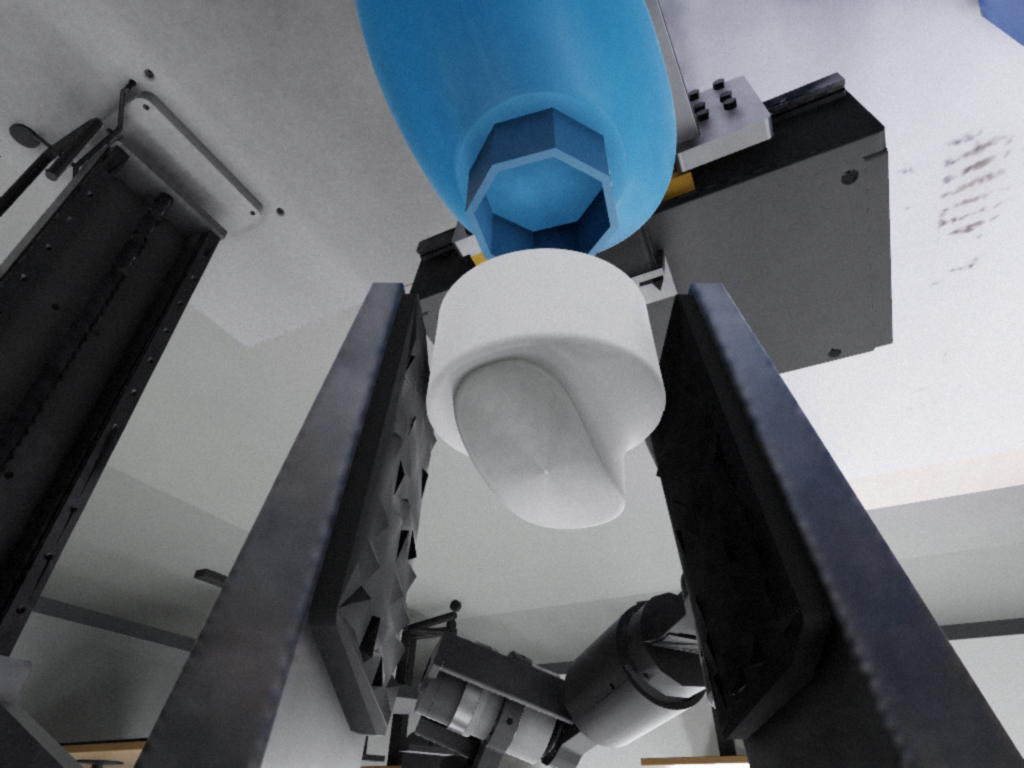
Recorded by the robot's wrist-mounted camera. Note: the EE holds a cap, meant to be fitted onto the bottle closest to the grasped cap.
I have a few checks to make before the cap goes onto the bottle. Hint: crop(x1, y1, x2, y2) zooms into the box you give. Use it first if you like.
crop(200, 0, 760, 560)
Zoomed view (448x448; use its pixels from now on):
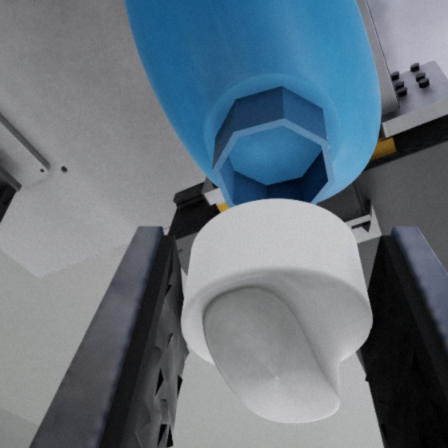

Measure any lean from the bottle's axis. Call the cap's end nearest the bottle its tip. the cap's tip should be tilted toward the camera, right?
no

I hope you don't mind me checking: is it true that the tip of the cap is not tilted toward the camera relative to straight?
No

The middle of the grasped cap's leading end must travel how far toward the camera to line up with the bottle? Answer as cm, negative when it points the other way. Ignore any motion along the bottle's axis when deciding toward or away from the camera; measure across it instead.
0.30

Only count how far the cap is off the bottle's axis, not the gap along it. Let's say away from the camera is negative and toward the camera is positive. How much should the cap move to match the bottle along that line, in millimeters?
+3.0 mm
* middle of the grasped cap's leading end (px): (273, 263)
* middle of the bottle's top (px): (274, 176)
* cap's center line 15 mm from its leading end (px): (275, 329)
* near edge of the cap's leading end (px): (271, 198)
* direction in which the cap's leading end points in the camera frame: [0.01, -0.81, 0.59]
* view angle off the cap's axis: 49 deg
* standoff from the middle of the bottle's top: 2.28 cm
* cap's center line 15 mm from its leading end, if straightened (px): (275, 327)
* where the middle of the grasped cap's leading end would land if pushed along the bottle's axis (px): (271, 187)
